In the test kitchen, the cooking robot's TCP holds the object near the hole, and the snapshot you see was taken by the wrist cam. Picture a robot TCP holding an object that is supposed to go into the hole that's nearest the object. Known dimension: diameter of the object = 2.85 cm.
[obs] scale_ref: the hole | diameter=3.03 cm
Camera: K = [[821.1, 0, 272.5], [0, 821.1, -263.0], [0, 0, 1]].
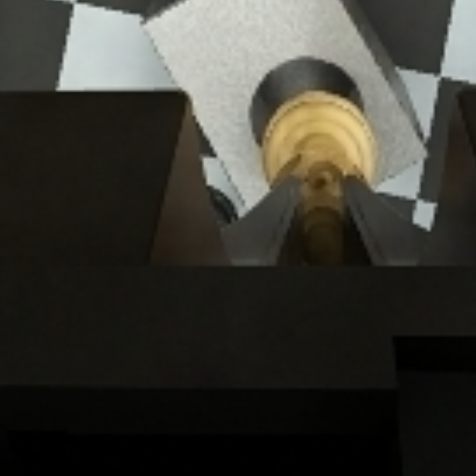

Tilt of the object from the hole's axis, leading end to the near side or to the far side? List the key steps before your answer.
Leading end at (318, 153)
50 mm back along its center line: (321, 218)
If it were straight, that would be at (329, 284)
The difference has a component of 61.7 px to the near side
At about 5.38 px/mm, that's 61.7 / 5.38 = 11.5 mm
Its tail end leans asin(11.5 / 50) = 13° that way, so its leading end points to the far side
Final answer: Far side

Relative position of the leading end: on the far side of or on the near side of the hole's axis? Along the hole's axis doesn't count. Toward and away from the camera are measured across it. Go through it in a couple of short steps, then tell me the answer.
Leading end at (318, 153), hole at (307, 116)
Gap along the axis ≈ 11.9 mm
Pushed straight in, it lands at (316, 131)
Its miss has a component of 15.9 px to the far side
Scale that way ≈ 3.84 px/mm
Offset = 15.9 / 3.84 = 4.1 mm
Final answer: Far side

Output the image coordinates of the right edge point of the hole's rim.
(365, 112)

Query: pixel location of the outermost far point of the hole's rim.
(311, 175)

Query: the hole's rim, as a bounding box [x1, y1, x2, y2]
[249, 57, 364, 174]

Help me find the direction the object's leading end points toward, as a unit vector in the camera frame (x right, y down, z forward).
[0.04, 0.25, 0.97]

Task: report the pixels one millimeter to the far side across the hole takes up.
3.8

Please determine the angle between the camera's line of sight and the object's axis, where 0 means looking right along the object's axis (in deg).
13

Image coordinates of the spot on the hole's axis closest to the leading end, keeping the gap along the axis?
(308, 137)
